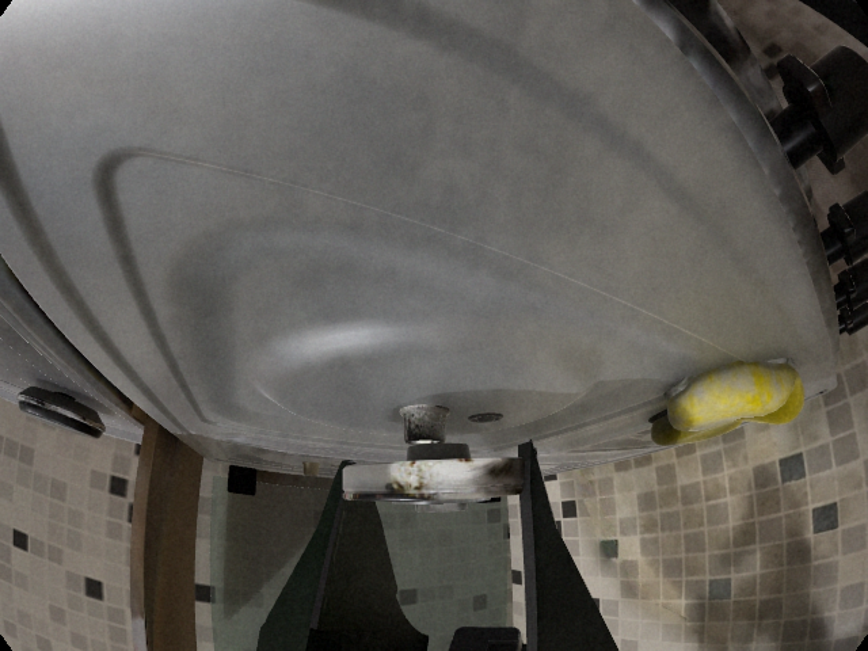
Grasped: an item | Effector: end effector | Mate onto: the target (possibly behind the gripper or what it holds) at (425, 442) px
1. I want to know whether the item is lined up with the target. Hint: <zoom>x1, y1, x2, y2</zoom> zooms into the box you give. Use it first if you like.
<zoom>370, 400, 510, 540</zoom>
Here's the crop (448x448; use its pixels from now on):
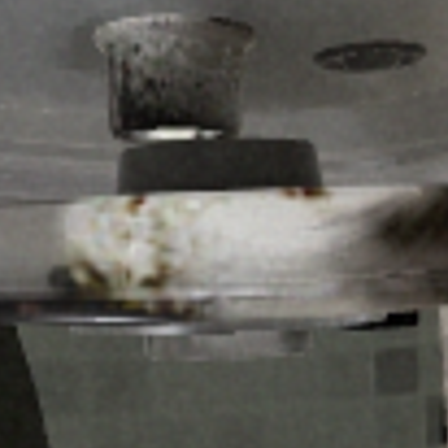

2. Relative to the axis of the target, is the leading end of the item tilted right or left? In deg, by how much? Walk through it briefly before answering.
Leading end at [217, 151]
20 mm back along its center line: [224, 329]
If it were straight, that would be at [221, 329]
The difference has a component of 3.6 px right
At about 9.29 px/mm, that's 3.6 / 9.29 = 0.4 mm
Its tail end leans asin(0.4 / 20) = 1° that way, so its leading end points left
Answer: left, 1°

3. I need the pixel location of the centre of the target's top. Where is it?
[176, 137]

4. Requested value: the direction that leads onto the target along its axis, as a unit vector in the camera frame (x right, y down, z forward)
[-0.02, -0.89, 0.46]

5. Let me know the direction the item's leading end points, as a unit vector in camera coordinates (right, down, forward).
[-0.04, -0.89, 0.45]

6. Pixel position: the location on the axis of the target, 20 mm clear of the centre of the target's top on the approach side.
[178, 310]

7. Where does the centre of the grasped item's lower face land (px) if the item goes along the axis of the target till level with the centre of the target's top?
[217, 131]

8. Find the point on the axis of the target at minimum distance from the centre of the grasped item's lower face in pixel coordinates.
[176, 156]

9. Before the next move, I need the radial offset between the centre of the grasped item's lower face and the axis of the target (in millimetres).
5.7 mm
